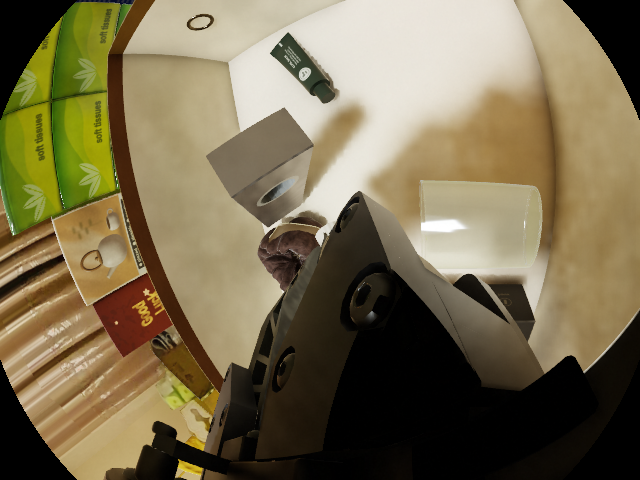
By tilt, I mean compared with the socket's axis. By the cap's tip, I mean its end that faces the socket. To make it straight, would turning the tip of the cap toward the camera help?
Yes

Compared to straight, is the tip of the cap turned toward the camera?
No

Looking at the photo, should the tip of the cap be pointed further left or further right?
It should be pointed further left.

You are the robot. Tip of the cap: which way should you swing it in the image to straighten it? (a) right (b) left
b

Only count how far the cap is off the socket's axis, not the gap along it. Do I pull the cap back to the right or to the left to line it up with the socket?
left
